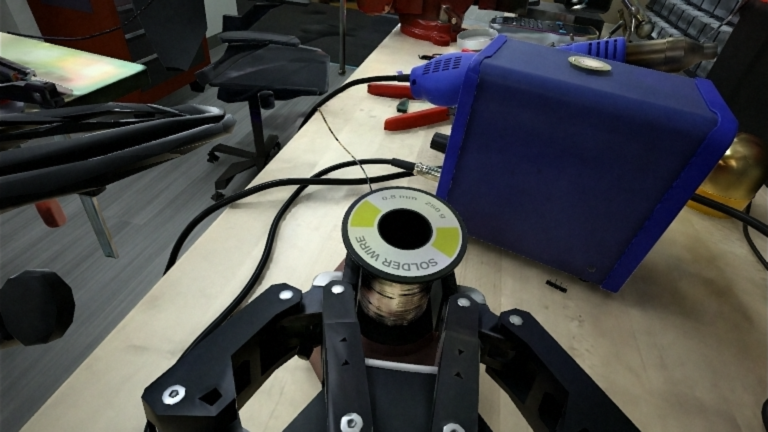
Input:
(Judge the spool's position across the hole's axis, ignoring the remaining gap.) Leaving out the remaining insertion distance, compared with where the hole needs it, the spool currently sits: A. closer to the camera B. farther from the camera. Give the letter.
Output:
B
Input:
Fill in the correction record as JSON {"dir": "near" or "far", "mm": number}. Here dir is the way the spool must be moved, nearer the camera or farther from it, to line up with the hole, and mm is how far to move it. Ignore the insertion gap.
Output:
{"dir": "near", "mm": 3.5}
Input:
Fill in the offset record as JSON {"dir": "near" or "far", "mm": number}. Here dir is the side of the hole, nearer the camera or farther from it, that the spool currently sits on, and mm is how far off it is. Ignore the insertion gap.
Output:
{"dir": "far", "mm": 3.5}
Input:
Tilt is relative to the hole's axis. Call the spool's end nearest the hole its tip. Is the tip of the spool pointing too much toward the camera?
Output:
No
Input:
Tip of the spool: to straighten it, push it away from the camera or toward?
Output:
Toward
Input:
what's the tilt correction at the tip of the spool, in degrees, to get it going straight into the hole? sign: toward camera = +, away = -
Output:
+6°
